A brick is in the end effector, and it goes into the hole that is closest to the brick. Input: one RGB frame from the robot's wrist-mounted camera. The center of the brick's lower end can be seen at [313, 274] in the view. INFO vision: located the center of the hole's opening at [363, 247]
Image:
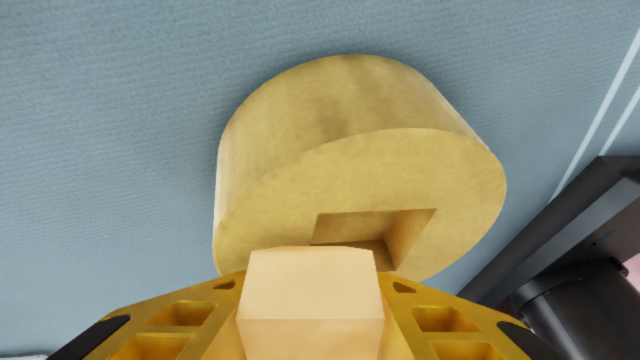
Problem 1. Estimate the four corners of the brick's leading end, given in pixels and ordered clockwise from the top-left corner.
[263, 243], [361, 243], [355, 300], [272, 301]
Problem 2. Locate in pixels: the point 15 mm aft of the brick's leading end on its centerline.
[312, 320]
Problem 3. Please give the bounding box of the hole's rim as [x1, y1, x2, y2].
[300, 208, 437, 280]
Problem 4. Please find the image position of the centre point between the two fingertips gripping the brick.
[313, 284]
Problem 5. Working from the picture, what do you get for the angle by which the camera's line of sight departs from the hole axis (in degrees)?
60.9
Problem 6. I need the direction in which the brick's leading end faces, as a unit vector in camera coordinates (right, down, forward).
[0.00, -0.58, 0.82]
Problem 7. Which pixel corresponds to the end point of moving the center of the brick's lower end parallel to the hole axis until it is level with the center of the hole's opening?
[310, 258]
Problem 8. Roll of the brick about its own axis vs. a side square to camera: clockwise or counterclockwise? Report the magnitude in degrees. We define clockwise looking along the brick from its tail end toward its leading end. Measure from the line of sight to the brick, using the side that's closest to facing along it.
1.7 degrees counterclockwise
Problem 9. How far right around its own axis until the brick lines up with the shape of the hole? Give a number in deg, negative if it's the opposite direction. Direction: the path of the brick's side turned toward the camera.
9.0
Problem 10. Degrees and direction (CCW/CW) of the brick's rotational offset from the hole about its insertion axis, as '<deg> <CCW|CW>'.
9.0 CCW
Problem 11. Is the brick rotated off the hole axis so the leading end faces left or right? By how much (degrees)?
8.5 degrees right
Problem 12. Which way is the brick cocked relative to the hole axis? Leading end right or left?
Right
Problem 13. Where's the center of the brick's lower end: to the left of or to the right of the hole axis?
Left
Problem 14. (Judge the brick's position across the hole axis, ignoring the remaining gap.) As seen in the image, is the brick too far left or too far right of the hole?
Too far left
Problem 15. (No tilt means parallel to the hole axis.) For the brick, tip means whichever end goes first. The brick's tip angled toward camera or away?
away
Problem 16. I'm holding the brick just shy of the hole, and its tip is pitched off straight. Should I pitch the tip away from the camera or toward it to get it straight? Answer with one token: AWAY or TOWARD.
TOWARD
